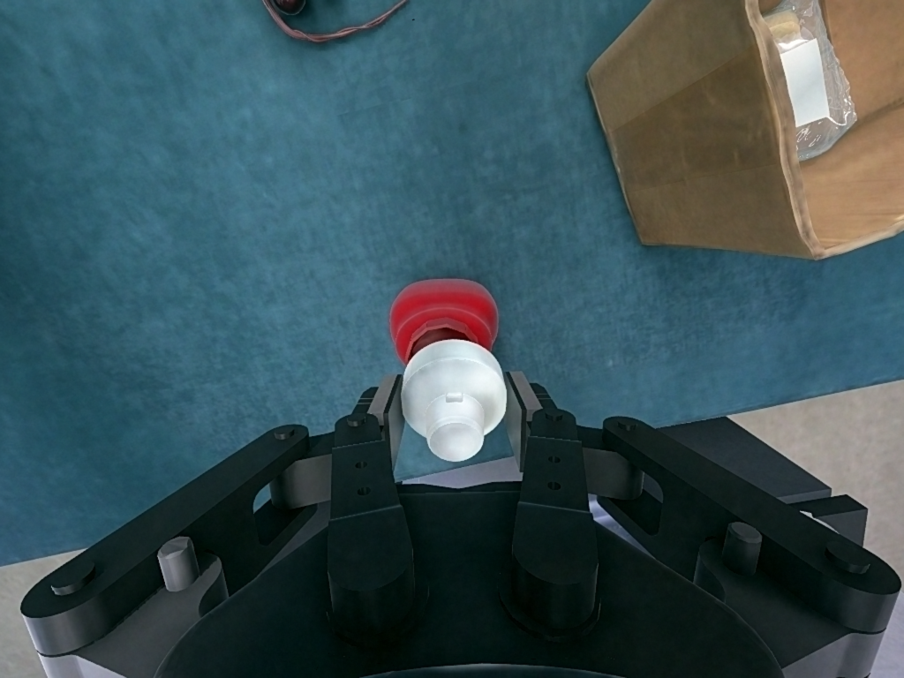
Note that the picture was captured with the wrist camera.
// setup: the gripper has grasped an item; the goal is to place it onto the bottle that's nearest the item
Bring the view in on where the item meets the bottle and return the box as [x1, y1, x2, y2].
[330, 300, 520, 490]
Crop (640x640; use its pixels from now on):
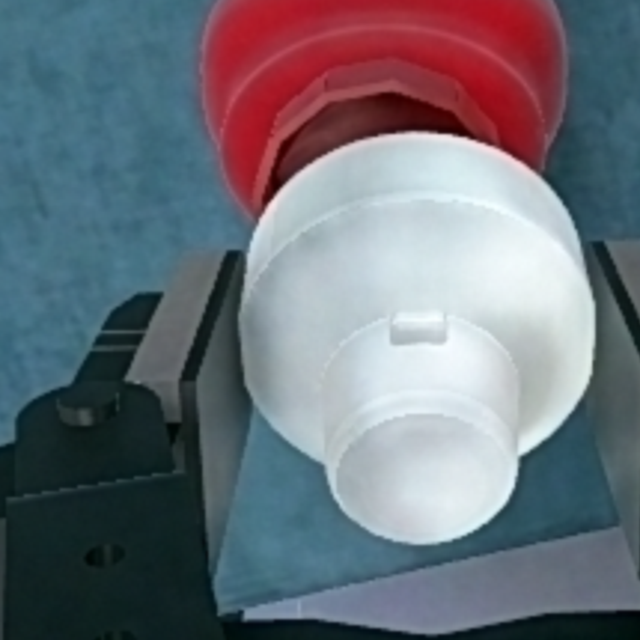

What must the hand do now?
Tilt the item's rear end 12° towards the camera, pivoting on its leading end. Move the item 3.9 mm left and 2.9 mm towards the camera. Then push it straight on.

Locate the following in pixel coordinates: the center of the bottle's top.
(383, 208)

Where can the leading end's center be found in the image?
(415, 276)

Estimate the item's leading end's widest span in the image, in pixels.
334 px

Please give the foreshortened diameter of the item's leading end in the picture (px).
275 px

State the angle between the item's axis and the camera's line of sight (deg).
35°

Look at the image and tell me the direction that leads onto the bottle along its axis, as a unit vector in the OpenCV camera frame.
[-0.02, -0.28, 0.96]

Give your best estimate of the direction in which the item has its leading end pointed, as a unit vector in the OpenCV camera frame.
[-0.02, -0.48, 0.88]

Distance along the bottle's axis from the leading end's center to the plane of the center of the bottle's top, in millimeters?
17.3 mm

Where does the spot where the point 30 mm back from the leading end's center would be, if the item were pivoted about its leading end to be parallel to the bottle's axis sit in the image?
(420, 390)

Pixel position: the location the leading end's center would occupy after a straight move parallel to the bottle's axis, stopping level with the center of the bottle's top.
(412, 227)

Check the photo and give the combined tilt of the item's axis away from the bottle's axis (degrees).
12°
